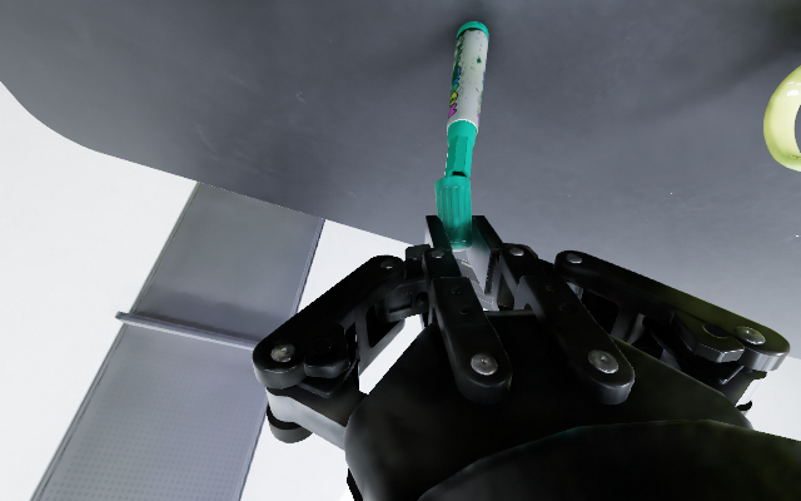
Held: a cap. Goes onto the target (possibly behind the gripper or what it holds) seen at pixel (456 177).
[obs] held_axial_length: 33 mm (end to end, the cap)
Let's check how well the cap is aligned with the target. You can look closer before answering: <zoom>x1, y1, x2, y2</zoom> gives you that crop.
<zoom>380, 100, 540, 260</zoom>
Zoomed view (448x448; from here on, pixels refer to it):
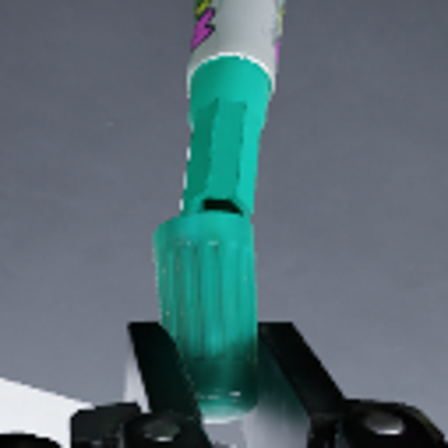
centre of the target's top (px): (215, 216)
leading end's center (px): (202, 232)
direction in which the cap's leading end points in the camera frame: [-0.02, -0.97, 0.25]
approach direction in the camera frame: [0.16, -0.88, 0.44]
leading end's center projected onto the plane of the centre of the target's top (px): (204, 209)
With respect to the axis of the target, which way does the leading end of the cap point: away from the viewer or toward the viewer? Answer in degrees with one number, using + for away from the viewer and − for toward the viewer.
-13
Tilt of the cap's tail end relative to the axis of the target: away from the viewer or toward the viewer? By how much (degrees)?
away, 13°
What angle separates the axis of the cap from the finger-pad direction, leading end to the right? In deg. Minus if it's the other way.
1
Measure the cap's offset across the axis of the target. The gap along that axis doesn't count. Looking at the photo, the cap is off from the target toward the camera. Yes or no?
Yes
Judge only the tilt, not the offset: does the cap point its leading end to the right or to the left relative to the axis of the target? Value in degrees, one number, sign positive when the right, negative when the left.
-9
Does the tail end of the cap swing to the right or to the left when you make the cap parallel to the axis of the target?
left
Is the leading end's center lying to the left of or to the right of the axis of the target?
left
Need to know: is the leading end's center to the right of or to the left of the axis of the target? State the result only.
left
